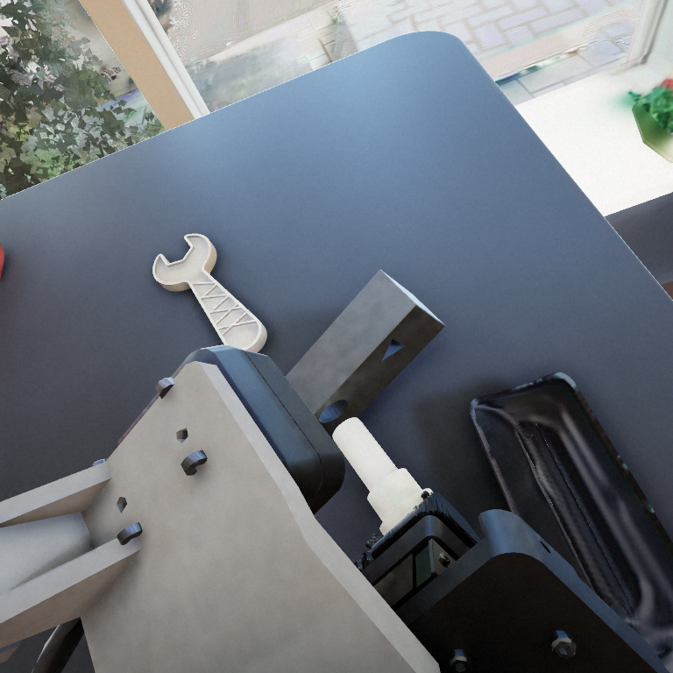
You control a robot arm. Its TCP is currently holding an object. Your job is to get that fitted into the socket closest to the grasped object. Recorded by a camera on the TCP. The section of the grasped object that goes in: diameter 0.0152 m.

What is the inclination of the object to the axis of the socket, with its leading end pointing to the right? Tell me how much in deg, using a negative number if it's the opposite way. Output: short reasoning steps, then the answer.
Leading end at (345, 427)
30 mm back along its center line: (383, 480)
If it were straight, that would be at (382, 480)
The difference has a component of 1.5 px to the right
At about 2.33 px/mm, that's 1.5 / 2.33 = 0.6 mm
Its back end leans asin(0.6 / 30) = 1° that way, so its leading end points to the left
=> -1
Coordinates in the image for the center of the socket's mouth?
(333, 411)
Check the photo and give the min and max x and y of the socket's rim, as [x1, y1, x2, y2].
[319, 399, 348, 423]
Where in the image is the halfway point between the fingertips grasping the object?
(420, 526)
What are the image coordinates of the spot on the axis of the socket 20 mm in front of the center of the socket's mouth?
(356, 443)
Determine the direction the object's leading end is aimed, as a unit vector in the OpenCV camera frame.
[-0.55, -0.65, 0.53]
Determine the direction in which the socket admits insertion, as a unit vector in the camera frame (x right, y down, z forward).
[-0.53, -0.65, 0.55]
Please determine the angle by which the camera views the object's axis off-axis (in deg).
68
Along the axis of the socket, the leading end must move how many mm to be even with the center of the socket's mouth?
10.9 mm
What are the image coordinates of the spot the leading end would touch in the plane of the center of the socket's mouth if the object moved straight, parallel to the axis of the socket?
(332, 410)
